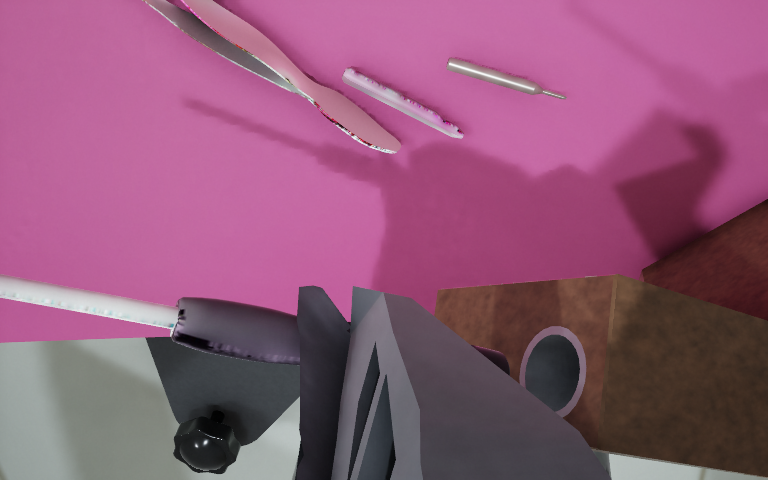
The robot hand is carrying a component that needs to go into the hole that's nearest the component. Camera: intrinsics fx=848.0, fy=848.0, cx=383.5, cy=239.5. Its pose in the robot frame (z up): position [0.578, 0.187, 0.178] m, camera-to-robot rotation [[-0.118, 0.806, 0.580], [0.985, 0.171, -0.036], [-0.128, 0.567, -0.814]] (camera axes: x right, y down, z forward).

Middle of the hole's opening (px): (551, 373)
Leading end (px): (497, 376)
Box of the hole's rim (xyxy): [524, 334, 579, 412]
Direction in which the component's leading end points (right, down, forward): [0.89, 0.22, 0.41]
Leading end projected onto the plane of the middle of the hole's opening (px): (550, 387)
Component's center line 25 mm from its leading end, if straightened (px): (349, 345)
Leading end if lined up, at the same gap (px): (499, 361)
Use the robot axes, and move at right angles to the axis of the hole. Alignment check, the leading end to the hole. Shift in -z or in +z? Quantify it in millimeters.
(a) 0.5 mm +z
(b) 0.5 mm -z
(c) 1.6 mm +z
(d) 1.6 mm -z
d
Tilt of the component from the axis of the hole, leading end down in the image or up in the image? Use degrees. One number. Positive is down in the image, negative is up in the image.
-1.2
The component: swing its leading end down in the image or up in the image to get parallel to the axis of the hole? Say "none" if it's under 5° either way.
none
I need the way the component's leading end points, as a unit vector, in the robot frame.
[0.31, 0.89, -0.32]
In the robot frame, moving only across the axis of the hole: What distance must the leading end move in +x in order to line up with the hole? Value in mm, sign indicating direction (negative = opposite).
-1.4
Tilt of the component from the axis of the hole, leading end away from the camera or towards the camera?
Towards
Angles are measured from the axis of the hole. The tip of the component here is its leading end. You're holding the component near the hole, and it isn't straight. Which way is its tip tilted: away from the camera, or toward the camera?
toward
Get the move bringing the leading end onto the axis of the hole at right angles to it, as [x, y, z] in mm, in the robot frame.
[-1.4, -0.1, -1.6]
